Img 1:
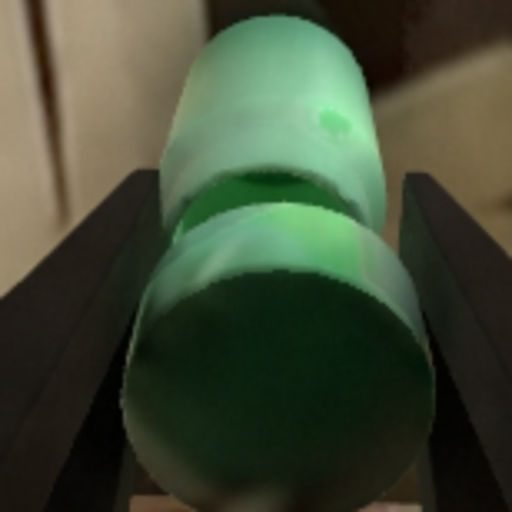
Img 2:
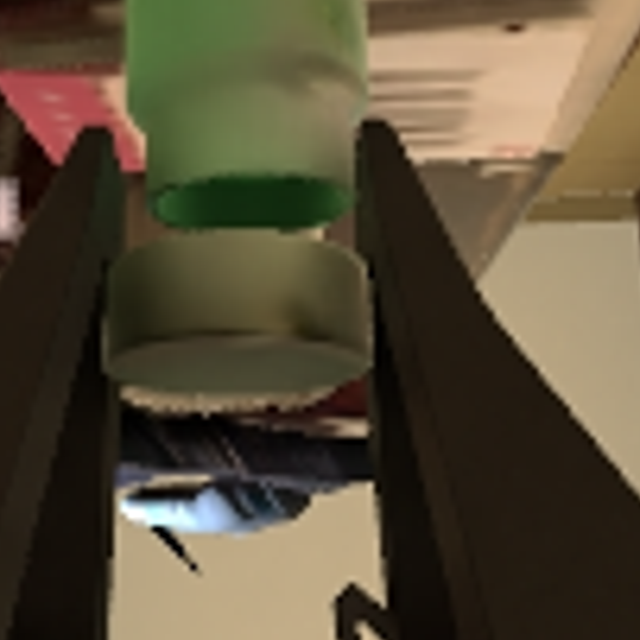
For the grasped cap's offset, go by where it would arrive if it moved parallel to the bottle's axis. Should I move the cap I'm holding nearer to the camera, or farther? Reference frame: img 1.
I should move it nearer.
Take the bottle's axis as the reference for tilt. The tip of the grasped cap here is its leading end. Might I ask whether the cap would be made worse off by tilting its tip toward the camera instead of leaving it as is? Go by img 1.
Yes
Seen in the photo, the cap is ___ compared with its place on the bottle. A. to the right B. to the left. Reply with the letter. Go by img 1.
A
